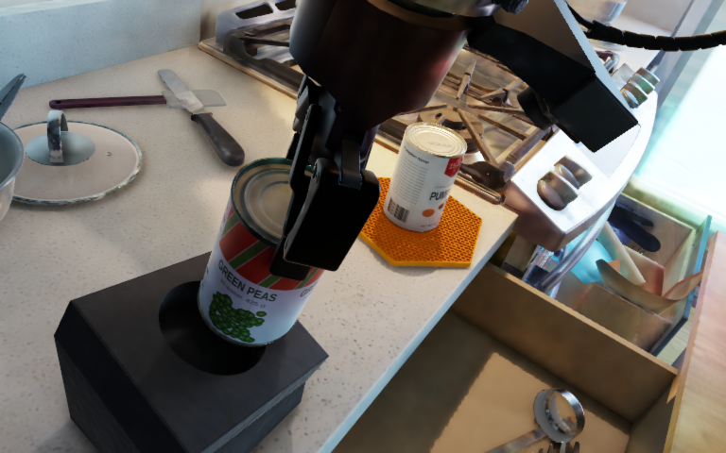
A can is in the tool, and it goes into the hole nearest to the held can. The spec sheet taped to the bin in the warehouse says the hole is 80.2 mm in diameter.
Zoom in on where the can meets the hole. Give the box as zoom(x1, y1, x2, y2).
zoom(0, 153, 300, 453)
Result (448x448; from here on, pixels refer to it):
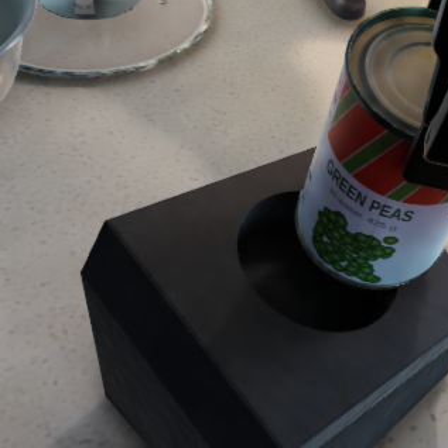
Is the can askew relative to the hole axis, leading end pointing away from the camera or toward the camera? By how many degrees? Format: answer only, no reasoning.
13 deg away
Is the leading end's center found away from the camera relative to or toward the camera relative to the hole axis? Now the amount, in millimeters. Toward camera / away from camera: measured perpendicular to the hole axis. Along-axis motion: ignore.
25.9 mm away
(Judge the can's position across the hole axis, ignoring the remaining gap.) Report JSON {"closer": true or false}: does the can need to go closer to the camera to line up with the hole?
{"closer": true}
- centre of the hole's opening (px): [322, 257]
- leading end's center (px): [372, 221]
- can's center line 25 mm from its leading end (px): [385, 193]
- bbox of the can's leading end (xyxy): [294, 159, 446, 290]
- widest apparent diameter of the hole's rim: 171 px
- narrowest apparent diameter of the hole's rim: 128 px
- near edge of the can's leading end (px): [335, 278]
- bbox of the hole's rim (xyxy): [237, 191, 398, 332]
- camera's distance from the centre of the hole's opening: 41.5 cm
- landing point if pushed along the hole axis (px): [361, 237]
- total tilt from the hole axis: 14 deg
